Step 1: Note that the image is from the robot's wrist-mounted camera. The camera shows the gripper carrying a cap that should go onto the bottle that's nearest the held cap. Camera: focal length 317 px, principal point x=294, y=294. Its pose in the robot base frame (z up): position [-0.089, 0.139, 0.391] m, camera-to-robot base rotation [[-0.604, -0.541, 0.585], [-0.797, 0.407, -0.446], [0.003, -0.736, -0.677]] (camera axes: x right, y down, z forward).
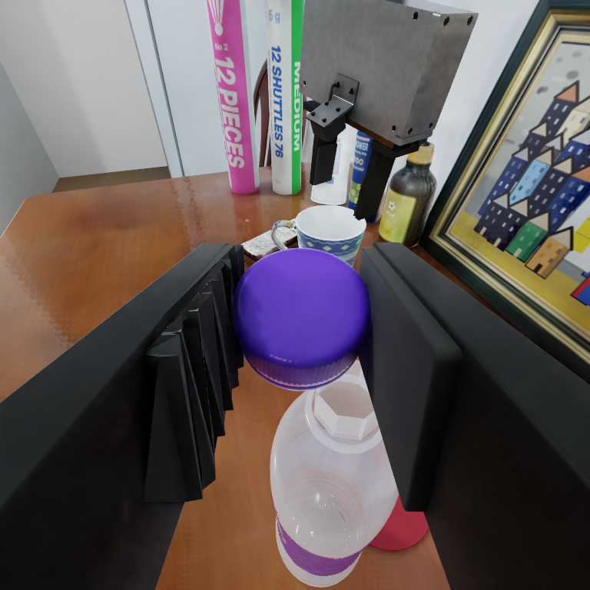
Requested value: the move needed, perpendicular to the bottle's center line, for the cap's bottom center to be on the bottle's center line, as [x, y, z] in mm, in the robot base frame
[-6.9, -16.8, 0.0]

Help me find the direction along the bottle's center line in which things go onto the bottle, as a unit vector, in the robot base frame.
[0.00, 0.00, -1.00]

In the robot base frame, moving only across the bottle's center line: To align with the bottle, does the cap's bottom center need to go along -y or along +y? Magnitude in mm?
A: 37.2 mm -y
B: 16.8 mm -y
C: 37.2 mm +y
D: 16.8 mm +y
B

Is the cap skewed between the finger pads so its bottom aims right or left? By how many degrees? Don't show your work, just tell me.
left, 1°

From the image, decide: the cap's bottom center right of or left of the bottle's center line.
left

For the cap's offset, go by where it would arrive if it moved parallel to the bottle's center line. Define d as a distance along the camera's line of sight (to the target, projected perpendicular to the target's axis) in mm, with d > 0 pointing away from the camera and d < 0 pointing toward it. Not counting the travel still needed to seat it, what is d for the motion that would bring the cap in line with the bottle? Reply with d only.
7.8

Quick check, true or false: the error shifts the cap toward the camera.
True

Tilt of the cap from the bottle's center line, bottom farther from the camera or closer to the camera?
farther

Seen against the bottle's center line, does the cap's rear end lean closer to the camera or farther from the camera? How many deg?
closer, 14°

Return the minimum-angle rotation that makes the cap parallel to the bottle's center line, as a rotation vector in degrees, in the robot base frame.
[9, 11, 0]

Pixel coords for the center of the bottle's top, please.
x=351, y=387

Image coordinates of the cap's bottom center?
x=300, y=332

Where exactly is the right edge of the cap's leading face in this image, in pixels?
x=359, y=342

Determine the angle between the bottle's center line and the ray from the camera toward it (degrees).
32°

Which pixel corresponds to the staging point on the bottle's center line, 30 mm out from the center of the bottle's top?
x=364, y=328

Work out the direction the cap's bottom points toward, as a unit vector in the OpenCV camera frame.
[0.00, 0.55, 0.84]

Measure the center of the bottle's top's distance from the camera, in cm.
11.2 cm

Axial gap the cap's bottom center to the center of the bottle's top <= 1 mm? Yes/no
no

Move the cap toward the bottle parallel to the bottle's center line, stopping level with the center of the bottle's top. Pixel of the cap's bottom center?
x=299, y=400

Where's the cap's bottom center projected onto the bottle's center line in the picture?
x=366, y=319
